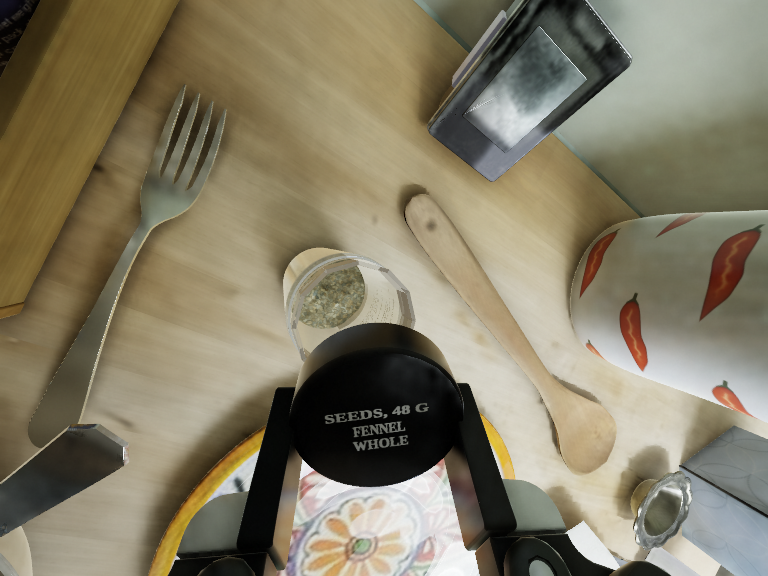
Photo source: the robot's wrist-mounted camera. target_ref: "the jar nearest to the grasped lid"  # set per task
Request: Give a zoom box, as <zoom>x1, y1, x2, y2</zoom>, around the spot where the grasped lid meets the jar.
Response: <zoom>160, 200, 530, 570</zoom>
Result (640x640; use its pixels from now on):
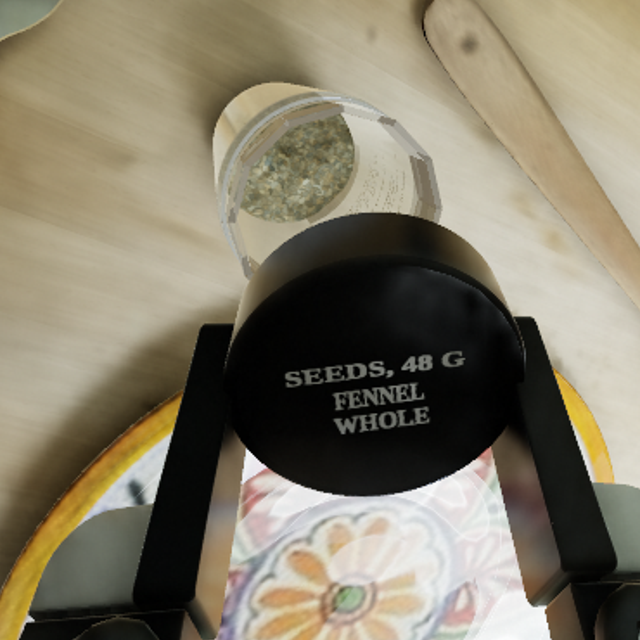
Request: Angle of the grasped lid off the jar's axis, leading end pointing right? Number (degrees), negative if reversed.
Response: 13
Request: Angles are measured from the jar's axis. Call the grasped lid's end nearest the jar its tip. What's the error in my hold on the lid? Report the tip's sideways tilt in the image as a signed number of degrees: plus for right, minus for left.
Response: 13°
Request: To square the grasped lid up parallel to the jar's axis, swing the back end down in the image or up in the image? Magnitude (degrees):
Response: Up, 11 degrees
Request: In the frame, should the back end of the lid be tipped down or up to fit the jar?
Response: up
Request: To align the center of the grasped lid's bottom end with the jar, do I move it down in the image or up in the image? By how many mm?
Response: Up, 19 mm
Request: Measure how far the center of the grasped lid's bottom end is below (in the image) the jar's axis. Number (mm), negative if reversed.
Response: 19
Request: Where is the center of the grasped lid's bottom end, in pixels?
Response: (372, 331)
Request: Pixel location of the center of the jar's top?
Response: (342, 215)
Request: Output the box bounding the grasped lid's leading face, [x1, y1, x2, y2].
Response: [236, 211, 502, 433]
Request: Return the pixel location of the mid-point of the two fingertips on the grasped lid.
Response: (371, 340)
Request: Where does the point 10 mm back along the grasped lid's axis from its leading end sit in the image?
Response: (376, 373)
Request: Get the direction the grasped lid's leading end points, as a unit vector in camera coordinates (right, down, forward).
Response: [-0.09, -0.34, 0.93]
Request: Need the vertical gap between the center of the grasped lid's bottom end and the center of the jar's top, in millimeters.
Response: 11 mm
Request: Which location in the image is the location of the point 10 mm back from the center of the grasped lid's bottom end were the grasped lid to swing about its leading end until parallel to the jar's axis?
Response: (391, 361)
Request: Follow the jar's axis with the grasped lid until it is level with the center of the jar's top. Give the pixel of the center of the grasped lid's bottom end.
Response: (356, 305)
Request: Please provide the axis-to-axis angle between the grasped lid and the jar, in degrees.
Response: 18 degrees
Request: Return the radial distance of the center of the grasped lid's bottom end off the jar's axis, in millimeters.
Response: 19 mm
